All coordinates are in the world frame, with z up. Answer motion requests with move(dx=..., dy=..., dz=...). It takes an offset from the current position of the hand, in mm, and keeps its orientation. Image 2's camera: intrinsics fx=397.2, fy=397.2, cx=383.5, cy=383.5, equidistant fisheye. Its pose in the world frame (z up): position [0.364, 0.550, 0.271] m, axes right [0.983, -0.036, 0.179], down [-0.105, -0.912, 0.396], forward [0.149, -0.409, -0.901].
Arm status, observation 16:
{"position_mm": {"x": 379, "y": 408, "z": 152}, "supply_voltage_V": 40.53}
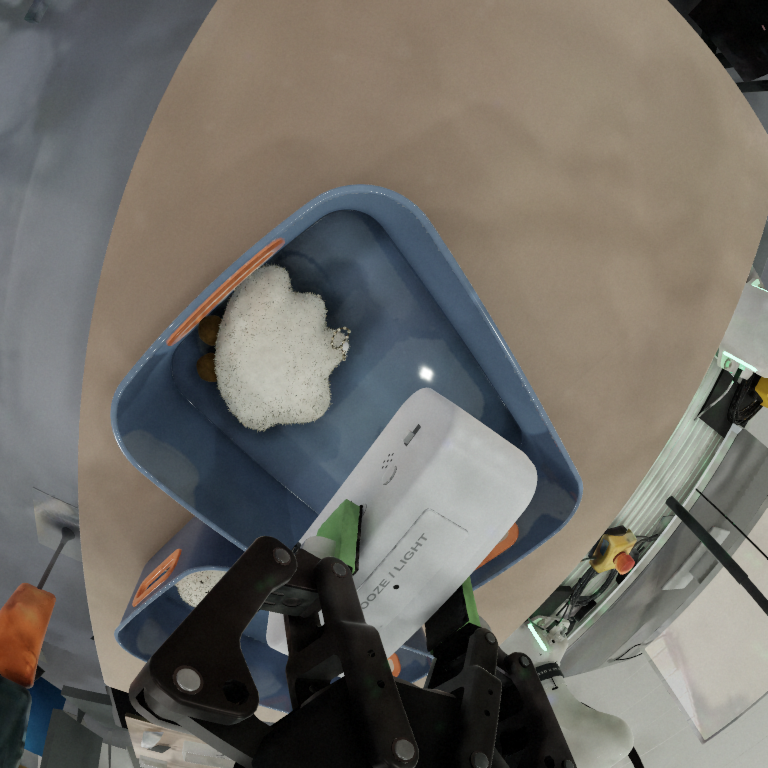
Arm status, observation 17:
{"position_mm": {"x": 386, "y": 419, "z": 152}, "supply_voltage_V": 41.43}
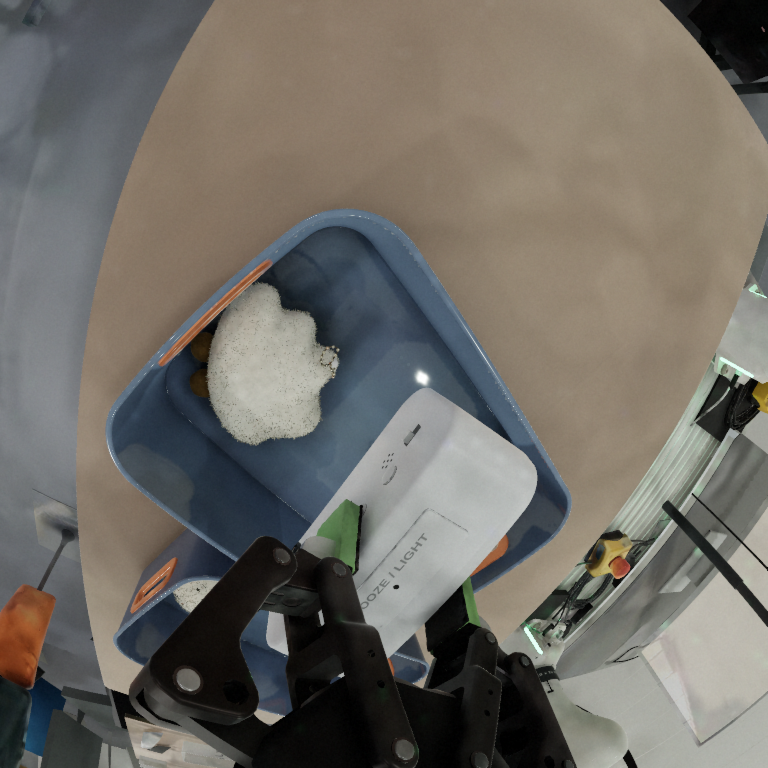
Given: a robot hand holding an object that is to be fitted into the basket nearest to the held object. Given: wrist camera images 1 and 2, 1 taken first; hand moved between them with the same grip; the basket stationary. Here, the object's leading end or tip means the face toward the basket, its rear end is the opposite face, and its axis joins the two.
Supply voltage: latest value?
41.43 V
